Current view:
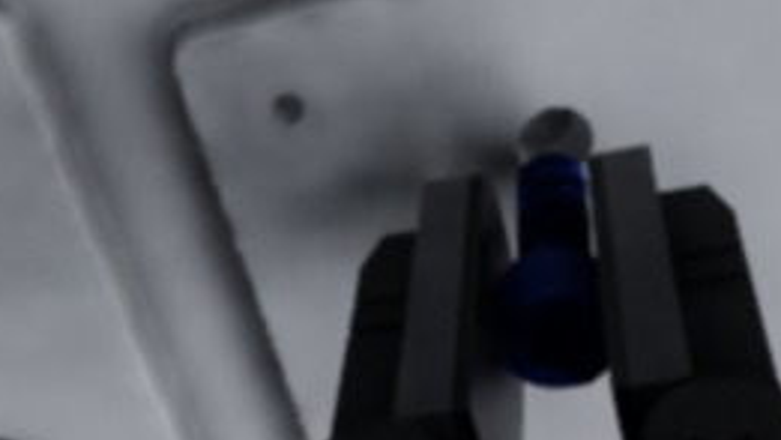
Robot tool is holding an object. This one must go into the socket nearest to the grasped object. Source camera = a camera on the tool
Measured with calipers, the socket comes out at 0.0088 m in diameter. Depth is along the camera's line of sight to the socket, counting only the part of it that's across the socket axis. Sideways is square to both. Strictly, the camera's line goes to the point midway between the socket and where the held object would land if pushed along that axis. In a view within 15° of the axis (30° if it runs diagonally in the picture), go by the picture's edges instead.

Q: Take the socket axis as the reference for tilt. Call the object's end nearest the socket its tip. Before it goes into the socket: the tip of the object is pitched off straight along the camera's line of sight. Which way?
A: Toward the lens
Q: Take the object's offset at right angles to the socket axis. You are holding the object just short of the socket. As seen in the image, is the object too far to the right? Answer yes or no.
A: No
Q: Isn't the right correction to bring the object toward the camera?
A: Yes
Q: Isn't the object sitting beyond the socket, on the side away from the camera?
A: Yes
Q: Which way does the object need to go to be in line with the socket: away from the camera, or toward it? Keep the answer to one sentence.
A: It needs to go toward the camera.
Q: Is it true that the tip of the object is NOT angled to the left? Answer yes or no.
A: yes
